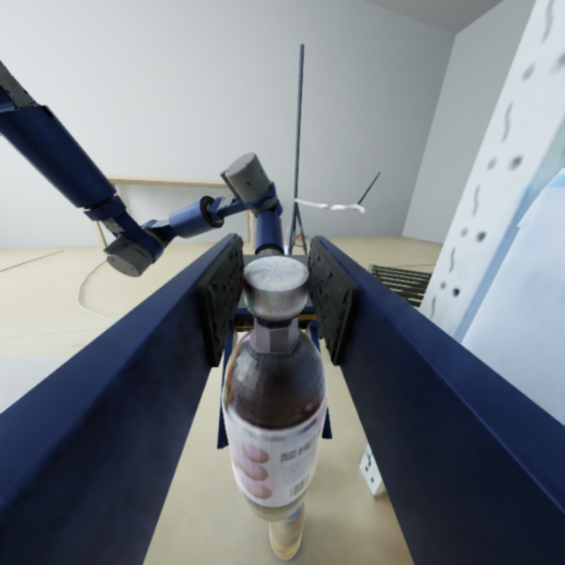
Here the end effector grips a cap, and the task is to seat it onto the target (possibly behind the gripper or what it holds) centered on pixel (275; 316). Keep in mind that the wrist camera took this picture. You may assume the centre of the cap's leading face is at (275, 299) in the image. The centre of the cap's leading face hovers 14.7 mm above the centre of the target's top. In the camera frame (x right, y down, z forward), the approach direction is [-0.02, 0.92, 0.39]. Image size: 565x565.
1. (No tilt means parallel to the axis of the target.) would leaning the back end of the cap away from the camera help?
yes

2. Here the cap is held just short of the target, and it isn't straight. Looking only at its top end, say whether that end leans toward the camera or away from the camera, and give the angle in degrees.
Toward the camera, 12°
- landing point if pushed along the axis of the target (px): (275, 322)
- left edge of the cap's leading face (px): (245, 299)
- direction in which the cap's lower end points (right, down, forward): [-0.02, 0.81, 0.58]

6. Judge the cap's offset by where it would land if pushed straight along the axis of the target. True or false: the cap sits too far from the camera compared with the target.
False

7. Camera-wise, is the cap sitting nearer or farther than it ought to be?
nearer
